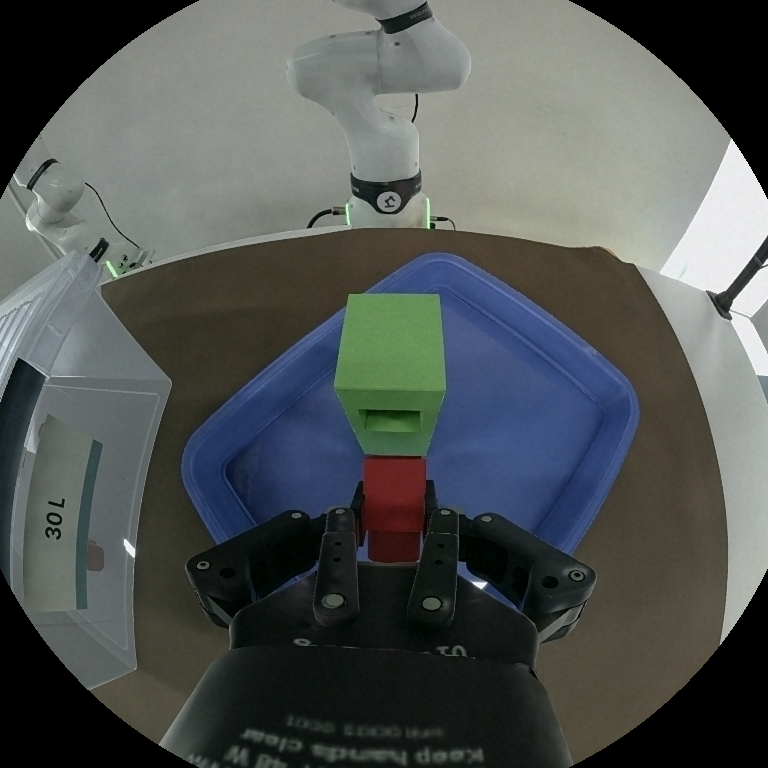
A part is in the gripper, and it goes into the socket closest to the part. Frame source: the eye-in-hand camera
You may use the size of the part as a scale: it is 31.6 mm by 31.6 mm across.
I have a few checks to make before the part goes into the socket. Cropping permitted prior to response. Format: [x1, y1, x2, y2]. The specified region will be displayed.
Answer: [280, 360, 550, 630]
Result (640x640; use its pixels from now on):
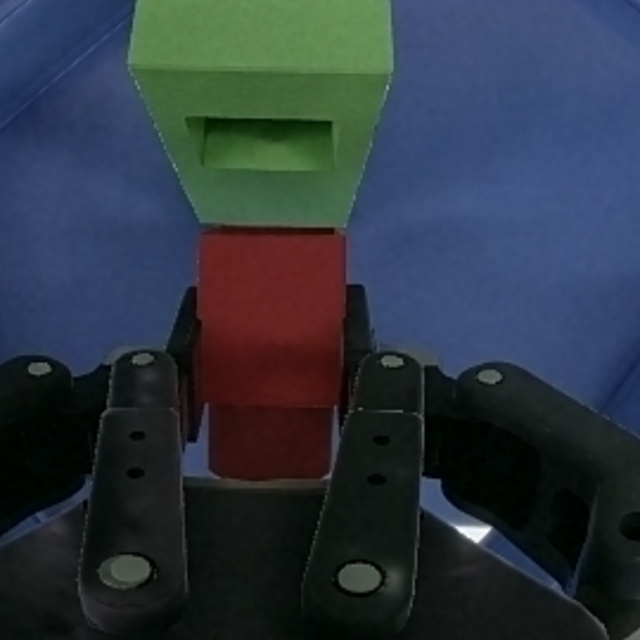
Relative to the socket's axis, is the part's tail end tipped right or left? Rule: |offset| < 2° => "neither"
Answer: neither
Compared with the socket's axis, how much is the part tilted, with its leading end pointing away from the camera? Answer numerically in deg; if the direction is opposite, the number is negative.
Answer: -17
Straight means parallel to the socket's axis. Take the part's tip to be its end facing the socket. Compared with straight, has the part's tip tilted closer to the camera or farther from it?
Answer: Closer to the camera.
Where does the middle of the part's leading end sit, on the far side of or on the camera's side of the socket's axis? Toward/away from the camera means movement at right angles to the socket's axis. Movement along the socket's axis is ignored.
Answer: far side
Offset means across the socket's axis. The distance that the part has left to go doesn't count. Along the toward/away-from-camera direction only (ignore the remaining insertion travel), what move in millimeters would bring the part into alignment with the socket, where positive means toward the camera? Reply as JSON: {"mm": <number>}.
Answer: {"mm": 9}
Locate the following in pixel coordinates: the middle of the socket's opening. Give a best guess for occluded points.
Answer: [264, 146]
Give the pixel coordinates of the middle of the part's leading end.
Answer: [275, 230]
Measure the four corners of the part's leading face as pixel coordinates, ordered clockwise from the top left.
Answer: [197, 233], [217, 225], [340, 227], [347, 235]
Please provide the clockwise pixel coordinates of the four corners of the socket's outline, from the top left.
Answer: [183, 116], [342, 120], [333, 171], [201, 167]
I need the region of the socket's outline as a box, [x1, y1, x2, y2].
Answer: [183, 116, 342, 171]
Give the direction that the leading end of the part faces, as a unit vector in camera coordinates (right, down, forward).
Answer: [0.02, -0.98, 0.18]
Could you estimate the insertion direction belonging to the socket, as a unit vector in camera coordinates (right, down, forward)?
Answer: [0.05, -0.88, 0.47]
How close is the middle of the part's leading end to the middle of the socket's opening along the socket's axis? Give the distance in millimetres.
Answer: 17 mm
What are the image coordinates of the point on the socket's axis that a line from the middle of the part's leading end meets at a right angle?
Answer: [261, 219]
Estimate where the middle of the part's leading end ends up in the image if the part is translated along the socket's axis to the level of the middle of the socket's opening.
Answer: [278, 160]
